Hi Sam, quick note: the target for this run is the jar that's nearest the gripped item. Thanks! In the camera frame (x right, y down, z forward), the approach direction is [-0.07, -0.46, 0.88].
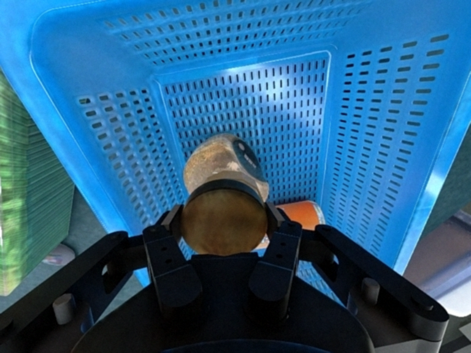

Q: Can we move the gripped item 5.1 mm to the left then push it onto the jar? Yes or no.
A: No. That move goes the wrong way. Tilt the gripped item's tail end 5° away from the viewer, pivoting on its leading end. Shift the gripped item 5.1 mm to the right. Then push it straight on.

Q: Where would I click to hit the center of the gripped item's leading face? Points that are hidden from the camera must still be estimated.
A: x=224, y=214

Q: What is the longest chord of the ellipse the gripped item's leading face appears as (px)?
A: 79 px

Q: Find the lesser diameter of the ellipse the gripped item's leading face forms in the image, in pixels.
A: 66 px

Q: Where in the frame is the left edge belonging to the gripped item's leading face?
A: x=184, y=216

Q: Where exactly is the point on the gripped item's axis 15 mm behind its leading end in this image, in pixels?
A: x=224, y=225

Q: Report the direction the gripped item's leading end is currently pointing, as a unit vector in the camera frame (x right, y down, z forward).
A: [-0.06, -0.39, 0.92]

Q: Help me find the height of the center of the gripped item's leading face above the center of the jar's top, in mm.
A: 7.6 mm

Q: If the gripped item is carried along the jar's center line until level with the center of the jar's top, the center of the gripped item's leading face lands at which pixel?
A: x=224, y=208
